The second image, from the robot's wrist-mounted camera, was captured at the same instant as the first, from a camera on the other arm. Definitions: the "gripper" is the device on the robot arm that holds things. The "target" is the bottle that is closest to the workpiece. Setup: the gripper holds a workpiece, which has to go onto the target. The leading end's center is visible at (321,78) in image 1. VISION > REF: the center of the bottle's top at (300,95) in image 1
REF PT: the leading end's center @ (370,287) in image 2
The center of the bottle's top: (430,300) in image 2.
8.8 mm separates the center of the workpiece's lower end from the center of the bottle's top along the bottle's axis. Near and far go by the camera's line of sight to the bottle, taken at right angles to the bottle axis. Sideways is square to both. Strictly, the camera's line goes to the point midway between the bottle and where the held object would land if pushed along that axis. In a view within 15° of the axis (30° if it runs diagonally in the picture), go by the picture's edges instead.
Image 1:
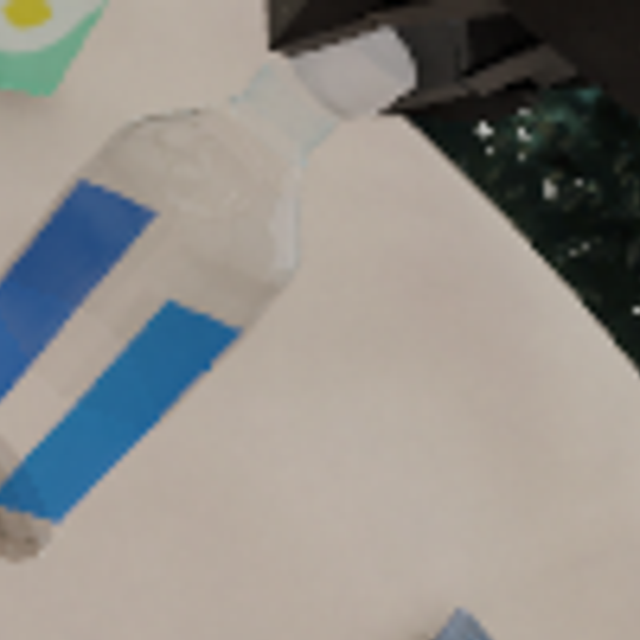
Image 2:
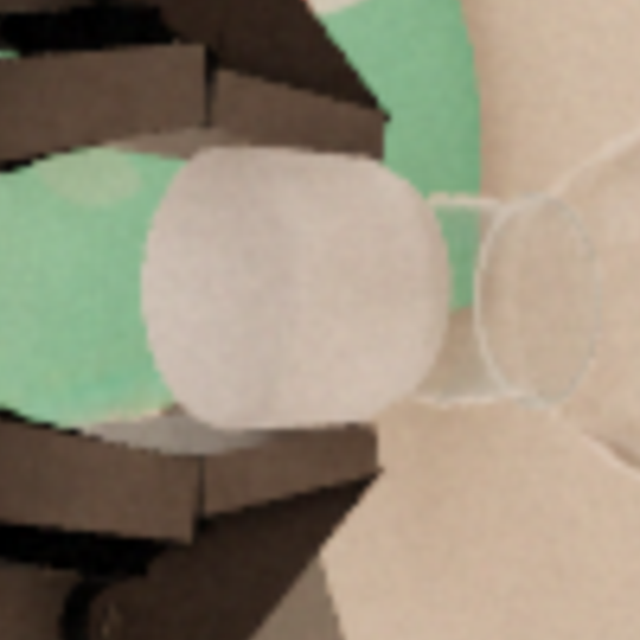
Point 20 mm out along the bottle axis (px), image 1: (339,50)
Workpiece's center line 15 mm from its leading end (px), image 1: (356,54)
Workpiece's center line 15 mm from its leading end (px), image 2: (276,287)
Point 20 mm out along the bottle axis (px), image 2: (287,300)
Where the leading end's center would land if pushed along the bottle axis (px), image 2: (431,288)
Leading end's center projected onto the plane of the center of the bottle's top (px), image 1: (304,98)
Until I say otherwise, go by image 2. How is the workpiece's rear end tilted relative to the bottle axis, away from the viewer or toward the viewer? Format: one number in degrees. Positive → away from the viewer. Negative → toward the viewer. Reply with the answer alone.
-15
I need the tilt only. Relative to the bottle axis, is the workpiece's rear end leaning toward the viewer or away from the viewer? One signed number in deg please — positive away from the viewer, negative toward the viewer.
-15
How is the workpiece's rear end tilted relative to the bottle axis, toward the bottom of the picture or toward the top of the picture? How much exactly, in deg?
0°
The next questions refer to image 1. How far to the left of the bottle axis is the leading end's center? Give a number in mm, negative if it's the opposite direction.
-1.3
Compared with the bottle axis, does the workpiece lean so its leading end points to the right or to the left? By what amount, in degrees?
10° left
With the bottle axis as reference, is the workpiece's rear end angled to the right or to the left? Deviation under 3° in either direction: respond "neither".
Right
